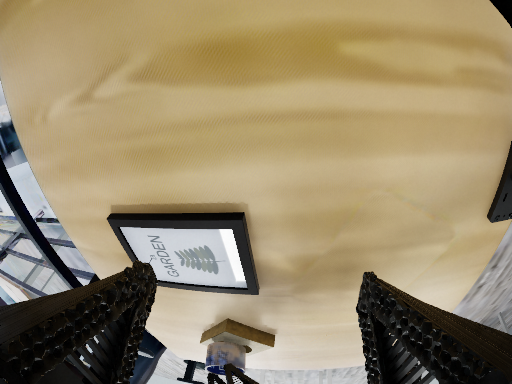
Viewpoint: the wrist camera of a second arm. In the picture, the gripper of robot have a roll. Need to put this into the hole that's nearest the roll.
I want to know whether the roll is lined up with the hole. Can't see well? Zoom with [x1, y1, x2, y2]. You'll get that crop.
[180, 284, 280, 384]
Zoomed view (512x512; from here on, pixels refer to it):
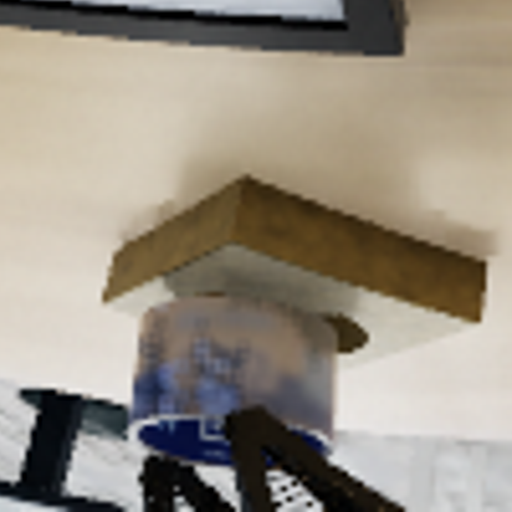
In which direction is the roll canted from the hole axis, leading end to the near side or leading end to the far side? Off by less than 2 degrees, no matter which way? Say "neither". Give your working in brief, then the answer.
If it were straight, the roll would be seen about 72° from end-on
It's seen about 68° from end-on
Its tail end leans 72 - 68 = 4° to the near side, so its leading end points to the far side
Answer: Far side
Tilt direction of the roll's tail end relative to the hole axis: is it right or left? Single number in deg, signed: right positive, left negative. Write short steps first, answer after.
Leading end at (238, 333)
30 mm back along its center line: (234, 396)
If it were straight, that would be at (225, 396)
The difference has a component of 8.6 px right
At about 2.45 px/mm, that's 8.6 / 2.45 = 3.5 mm
Its tail end leans asin(3.5 / 30) = 7° that way, so its leading end points left
Answer: +7
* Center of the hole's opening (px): (274, 326)
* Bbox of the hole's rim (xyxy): [181, 291, 369, 356]
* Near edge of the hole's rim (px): (281, 297)
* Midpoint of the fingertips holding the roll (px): (196, 433)
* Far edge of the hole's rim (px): (268, 351)
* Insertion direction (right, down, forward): [0.12, -0.55, 0.83]
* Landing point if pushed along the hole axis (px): (243, 305)
